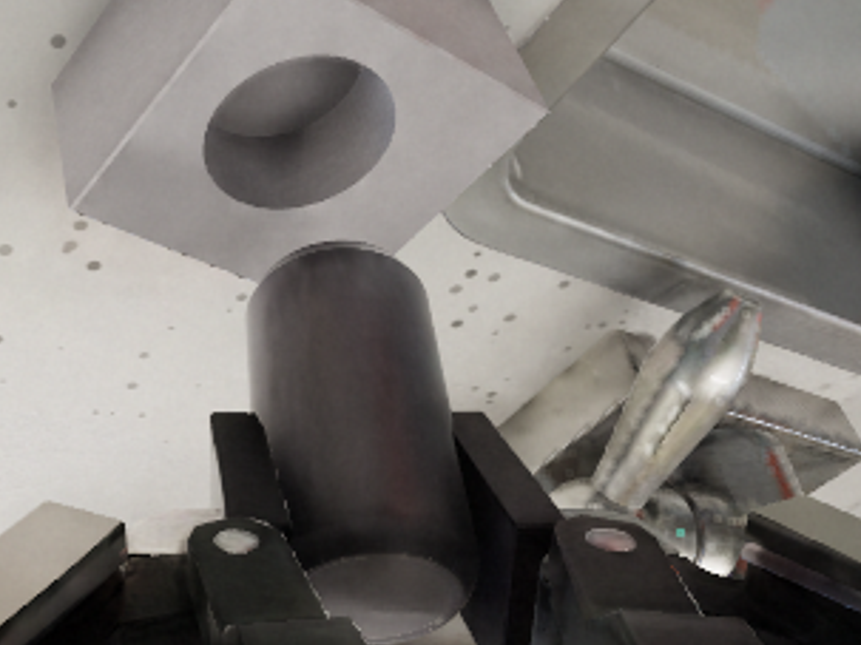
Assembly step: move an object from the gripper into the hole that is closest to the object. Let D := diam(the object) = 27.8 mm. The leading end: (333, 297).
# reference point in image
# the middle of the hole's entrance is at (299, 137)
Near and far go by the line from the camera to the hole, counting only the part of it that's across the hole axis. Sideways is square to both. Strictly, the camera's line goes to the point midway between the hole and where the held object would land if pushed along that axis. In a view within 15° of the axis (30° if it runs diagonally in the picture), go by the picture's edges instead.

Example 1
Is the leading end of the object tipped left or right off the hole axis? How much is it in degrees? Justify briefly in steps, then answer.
Leading end at (333, 297)
50 mm back along its center line: (368, 572)
If it were straight, that would be at (423, 580)
The difference has a component of 48.6 px left
At about 7.91 px/mm, that's 48.6 / 7.91 = 6.1 mm
Its tail end leans asin(6.1 / 50) = 7° that way, so its leading end points right
Answer: 7° right
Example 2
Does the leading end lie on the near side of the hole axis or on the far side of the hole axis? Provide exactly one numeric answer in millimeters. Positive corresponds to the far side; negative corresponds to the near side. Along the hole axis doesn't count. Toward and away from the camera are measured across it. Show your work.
Leading end at (333, 297), hole at (299, 137)
Gap along the axis ≈ 20.8 mm
Pushed straight in, it lands at (304, 205)
Its miss has a component of 66.2 px to the far side
Scale that way ≈ 4.48 px/mm
Offset = 66.2 / 4.48 = 14.8 mm
Answer: 14.8
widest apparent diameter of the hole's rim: 199 px
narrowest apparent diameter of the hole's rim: 145 px
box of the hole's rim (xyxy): [203, 55, 396, 209]
